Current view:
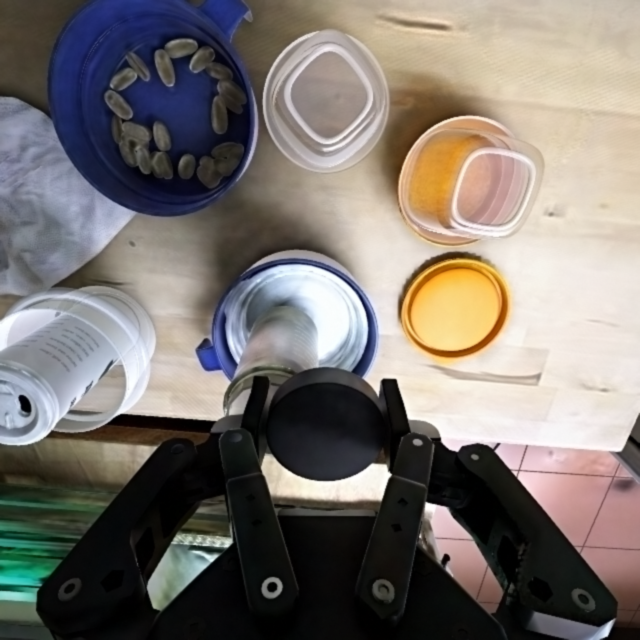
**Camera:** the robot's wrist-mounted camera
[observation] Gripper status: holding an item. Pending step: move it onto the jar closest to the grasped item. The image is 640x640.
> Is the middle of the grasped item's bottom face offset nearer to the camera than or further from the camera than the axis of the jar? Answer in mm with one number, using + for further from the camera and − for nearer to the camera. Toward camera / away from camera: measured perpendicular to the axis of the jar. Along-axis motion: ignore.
-16.1
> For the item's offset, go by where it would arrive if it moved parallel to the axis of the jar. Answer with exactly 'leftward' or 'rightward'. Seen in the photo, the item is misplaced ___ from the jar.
rightward
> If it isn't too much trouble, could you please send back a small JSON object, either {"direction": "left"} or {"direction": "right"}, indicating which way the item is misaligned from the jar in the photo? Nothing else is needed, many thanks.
{"direction": "right"}
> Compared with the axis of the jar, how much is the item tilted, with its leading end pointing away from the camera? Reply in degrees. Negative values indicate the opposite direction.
0.0
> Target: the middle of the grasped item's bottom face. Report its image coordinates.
[325, 417]
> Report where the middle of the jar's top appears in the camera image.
[269, 420]
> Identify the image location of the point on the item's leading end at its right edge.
[382, 421]
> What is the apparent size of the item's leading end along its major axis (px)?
114
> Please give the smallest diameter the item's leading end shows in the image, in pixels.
96
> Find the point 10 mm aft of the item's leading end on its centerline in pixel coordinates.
[325, 431]
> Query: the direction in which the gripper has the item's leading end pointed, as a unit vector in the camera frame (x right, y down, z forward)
[0.01, -0.37, 0.93]
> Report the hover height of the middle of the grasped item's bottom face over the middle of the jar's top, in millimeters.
16.7
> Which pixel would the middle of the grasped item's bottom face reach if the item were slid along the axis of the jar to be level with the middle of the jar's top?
[324, 396]
